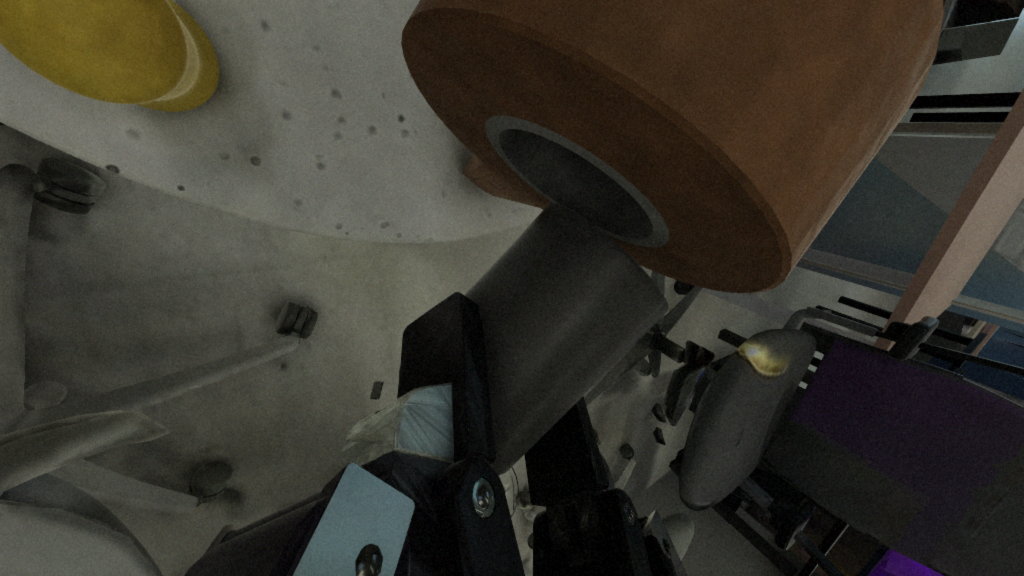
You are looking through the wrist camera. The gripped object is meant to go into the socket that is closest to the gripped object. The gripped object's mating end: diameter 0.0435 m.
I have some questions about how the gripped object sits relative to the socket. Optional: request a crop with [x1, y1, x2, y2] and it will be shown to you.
[230, 40, 740, 550]
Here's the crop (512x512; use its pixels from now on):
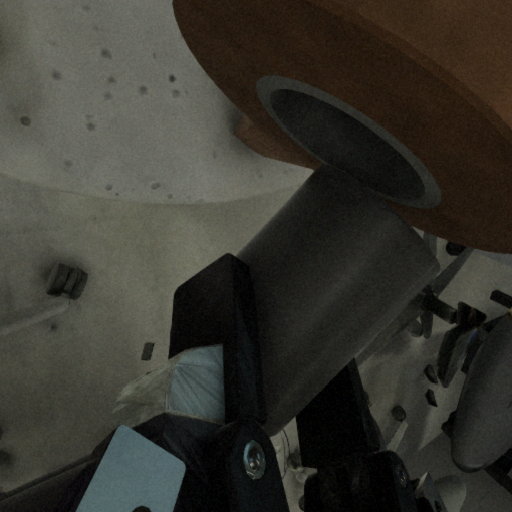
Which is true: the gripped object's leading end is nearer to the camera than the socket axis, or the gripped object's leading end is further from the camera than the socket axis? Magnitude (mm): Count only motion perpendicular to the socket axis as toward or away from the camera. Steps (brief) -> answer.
Leading end at (377, 217), socket at (343, 150)
Gap along the axis ≈ 7.7 mm
Pushed straight in, it lands at (393, 194)
Its miss has a component of 10.7 px further from the camera
Scale that way ≈ 0.98 px/mm
Offset = 10.7 / 0.98 = 10.9 mm
Answer: 10.9 mm further
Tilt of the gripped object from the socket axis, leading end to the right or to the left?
right
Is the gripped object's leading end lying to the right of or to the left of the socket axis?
right
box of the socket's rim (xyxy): [269, 89, 424, 199]
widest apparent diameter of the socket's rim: 182 px
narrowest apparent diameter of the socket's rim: 52 px
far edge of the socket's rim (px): (338, 170)
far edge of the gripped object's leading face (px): (366, 223)
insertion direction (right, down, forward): [0.55, -0.83, -0.07]
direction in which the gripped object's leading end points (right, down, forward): [0.69, -0.72, -0.08]
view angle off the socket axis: 75°
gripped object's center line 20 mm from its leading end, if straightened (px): (337, 276)
